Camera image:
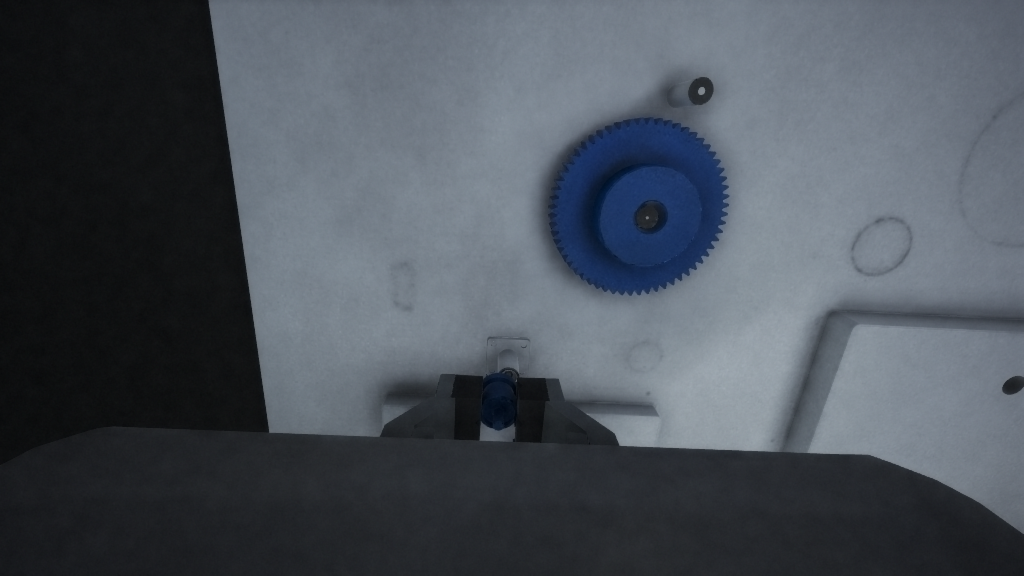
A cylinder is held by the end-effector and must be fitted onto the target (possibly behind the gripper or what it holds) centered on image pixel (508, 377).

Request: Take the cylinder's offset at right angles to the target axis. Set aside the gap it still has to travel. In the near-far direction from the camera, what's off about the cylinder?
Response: It's too far from the camera.

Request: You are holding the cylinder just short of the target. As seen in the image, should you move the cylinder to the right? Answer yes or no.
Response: Yes
